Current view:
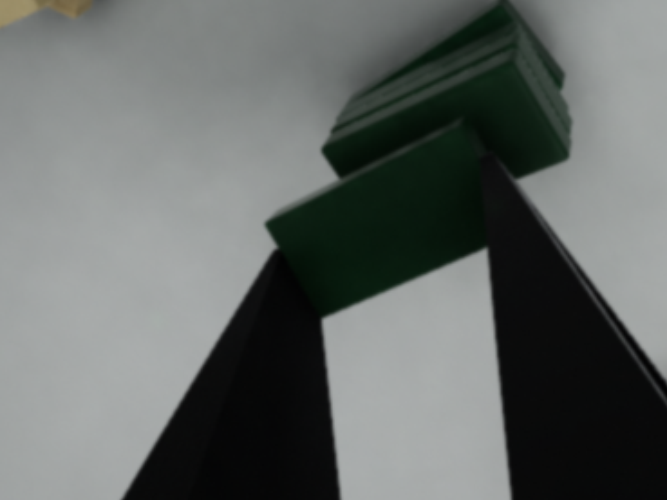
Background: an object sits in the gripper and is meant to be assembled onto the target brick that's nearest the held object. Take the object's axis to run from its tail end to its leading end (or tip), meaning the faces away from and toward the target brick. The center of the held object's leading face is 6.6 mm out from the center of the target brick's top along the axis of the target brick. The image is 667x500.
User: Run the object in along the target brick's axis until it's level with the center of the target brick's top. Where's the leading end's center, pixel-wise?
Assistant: (404, 195)
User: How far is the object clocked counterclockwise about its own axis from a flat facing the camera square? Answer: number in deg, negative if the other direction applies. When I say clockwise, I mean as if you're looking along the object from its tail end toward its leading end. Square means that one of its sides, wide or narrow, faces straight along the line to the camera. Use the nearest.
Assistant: -28.7
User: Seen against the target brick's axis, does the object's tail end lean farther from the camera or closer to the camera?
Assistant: Closer
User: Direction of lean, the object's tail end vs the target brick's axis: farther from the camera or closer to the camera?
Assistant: Closer
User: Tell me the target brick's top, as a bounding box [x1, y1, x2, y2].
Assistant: [316, 60, 572, 236]
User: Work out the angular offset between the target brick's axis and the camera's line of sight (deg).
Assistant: 32.9
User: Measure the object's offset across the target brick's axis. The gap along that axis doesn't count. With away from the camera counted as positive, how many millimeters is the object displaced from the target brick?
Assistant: 11.3 mm
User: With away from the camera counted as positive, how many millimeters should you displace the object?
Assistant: -11.3 mm
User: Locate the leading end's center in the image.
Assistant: (395, 214)
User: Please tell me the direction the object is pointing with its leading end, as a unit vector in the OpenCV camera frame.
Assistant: [0.29, -0.29, 0.91]
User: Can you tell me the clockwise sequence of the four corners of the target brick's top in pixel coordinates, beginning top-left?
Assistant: (316, 150), (511, 60), (572, 161), (376, 236)
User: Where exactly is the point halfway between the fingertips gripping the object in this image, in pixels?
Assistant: (391, 214)
